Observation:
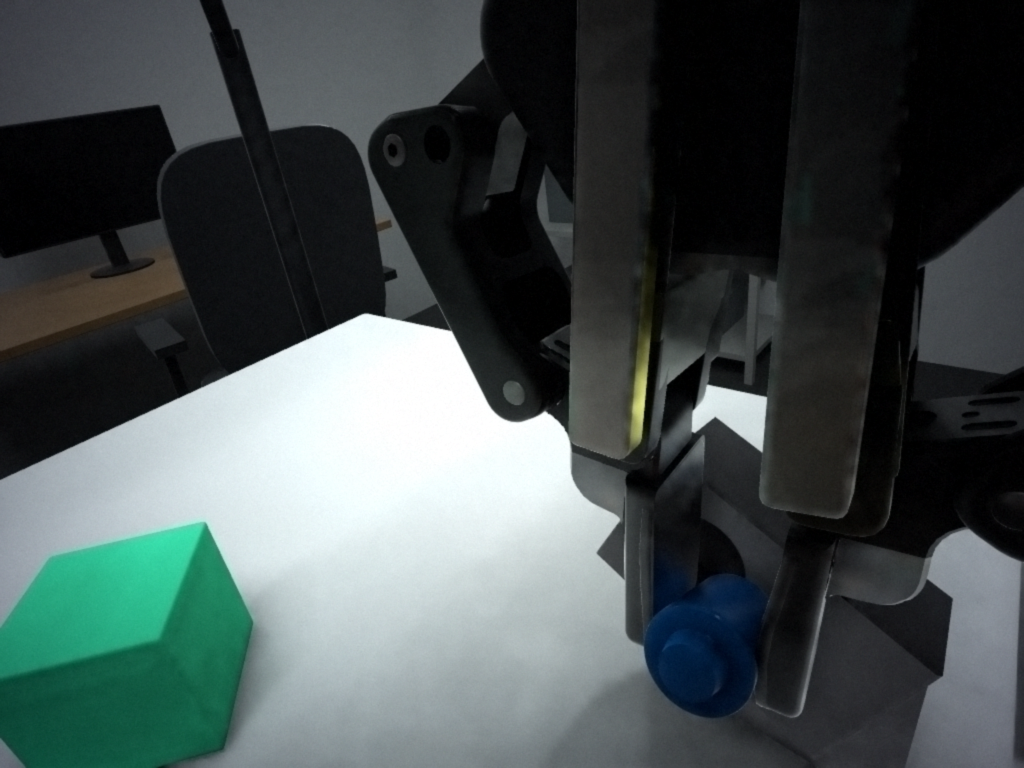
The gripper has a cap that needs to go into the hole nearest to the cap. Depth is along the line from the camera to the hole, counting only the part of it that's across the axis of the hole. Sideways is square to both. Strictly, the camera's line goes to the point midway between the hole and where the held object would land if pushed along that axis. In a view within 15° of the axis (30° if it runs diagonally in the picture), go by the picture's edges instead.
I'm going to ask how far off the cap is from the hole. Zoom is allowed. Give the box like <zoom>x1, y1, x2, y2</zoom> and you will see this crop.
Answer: <zoom>570, 388, 950, 768</zoom>
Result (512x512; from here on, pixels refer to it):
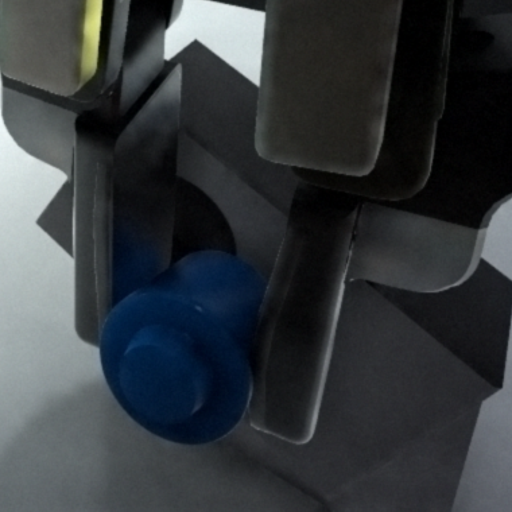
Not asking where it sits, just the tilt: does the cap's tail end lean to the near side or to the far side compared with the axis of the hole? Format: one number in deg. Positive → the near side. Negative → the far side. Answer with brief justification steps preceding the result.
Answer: Leading end at (220, 305)
20 mm back along its center line: (178, 356)
If it were straight, that would be at (168, 385)
The difference has a component of 25.4 px to the near side
At about 5.6 px/mm, that's 25.4 / 5.6 = 4.5 mm
Its tail end leans asin(4.5 / 20) = 13° that way, so its leading end points to the far side
=> 13
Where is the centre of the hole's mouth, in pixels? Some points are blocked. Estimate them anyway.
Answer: (163, 235)
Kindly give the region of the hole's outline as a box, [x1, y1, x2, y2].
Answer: [98, 169, 235, 301]
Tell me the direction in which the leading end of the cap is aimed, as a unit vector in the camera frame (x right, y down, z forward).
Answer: [0.57, -0.02, 0.82]
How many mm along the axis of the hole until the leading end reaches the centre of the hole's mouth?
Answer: 7.9 mm
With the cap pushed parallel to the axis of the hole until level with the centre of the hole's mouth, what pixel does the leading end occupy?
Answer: (237, 278)
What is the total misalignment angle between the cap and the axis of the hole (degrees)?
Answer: 14
